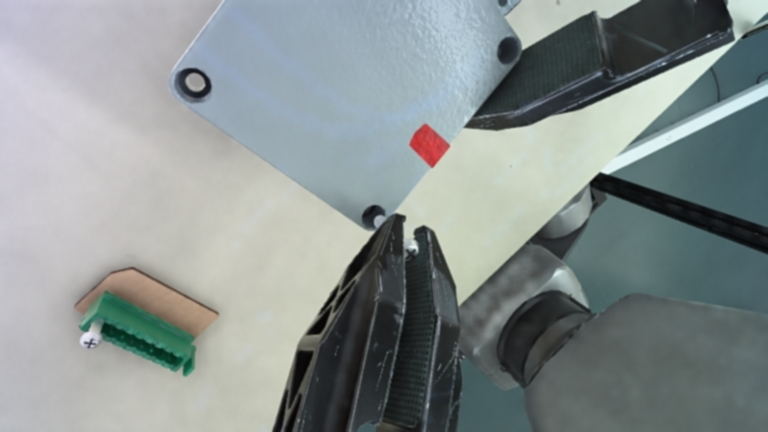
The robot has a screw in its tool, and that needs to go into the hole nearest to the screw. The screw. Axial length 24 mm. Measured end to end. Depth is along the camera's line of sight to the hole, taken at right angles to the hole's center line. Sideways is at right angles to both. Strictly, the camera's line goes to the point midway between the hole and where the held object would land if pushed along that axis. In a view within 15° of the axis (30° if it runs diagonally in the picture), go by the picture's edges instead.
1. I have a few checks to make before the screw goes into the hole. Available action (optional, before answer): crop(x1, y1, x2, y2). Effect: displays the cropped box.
crop(340, 180, 440, 280)
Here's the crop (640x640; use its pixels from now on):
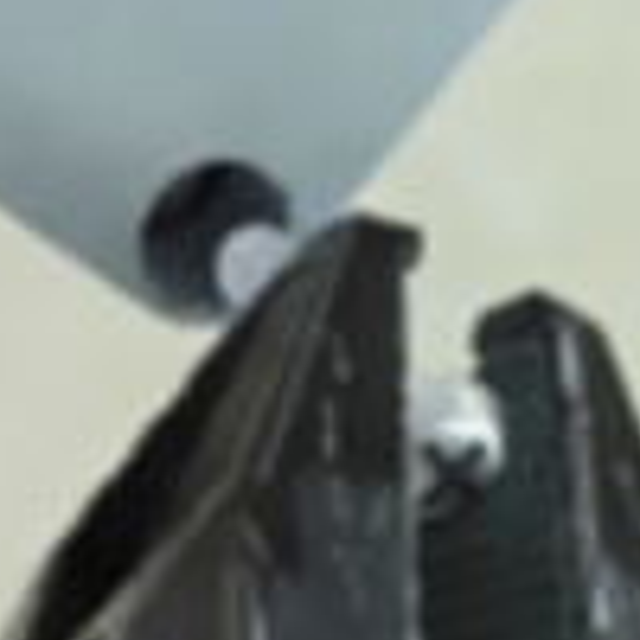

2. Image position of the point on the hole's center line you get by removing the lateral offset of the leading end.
(223, 243)

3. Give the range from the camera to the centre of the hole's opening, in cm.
12.9 cm

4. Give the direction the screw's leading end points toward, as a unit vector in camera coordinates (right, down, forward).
[-0.38, -0.38, 0.84]

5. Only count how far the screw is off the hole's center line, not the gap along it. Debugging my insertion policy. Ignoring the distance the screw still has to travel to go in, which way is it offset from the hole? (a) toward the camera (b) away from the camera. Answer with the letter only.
b

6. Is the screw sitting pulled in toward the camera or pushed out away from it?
Pushed out away from the camera, 2 mm.

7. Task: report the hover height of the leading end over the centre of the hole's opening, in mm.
1 mm

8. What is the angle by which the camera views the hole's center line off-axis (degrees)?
31°

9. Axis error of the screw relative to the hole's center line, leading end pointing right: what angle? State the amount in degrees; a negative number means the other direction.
1

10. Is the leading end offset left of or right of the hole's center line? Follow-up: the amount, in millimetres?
0 mm

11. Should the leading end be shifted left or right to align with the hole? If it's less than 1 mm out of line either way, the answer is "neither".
neither

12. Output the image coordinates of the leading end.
(249, 257)

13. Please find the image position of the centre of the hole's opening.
(216, 235)

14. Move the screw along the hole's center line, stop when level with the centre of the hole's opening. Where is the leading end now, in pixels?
(241, 249)

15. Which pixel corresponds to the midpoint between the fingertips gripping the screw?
(452, 269)

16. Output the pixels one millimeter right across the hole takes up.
19.5
